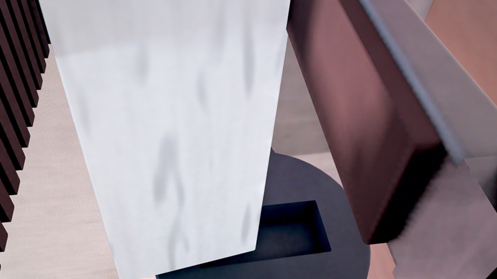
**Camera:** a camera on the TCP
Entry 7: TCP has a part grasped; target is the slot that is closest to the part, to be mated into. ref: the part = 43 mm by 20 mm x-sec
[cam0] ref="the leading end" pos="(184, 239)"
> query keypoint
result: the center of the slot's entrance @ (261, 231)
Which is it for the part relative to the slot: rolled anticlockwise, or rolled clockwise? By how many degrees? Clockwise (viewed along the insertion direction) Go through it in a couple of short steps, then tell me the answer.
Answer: Across its leading end, its midline runs from (116, 255) to (246, 225)
Matched to the slot, that would run from (116, 247) to (248, 232)
So it's rolled about 8° anticlockwise
Answer: 8 deg anticlockwise

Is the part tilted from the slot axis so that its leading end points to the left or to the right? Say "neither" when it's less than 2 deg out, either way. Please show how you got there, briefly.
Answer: Leading end at (184, 239)
50 mm back along its center line: (177, 135)
If it were straight, that would be at (176, 136)
The difference has a component of 1.8 px to the right
At about 4.03 px/mm, that's 1.8 / 4.03 = 0.4 mm
Its rear end leans asin(0.4 / 50) = 0° that way
Answer: neither

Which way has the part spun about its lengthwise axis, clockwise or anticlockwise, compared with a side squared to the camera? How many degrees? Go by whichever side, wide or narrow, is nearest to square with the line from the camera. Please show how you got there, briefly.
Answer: Across its leading end, its midline runs from (116, 255) to (246, 225)
Square to the camera, that would run from (116, 246) to (248, 233)
So it's rolled about 9° anticlockwise
Answer: 9 deg anticlockwise

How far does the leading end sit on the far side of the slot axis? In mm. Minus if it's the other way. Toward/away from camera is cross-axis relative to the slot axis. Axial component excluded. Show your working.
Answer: Leading end at (184, 239), slot at (261, 231)
Gap along the axis ≈ 0.7 mm
Pushed straight in, it lands at (184, 240)
Its miss has a component of 10.7 px nearer to the camera
Scale that way ≈ 2.62 px/mm
Offset = 10.7 / 2.62 = 4.1 mm
Answer: -4.1
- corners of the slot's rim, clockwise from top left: (194, 213), (315, 200), (331, 251), (199, 268)
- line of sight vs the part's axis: 31 deg
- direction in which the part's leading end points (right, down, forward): [-0.09, 0.69, 0.72]
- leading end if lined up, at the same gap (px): (261, 230)
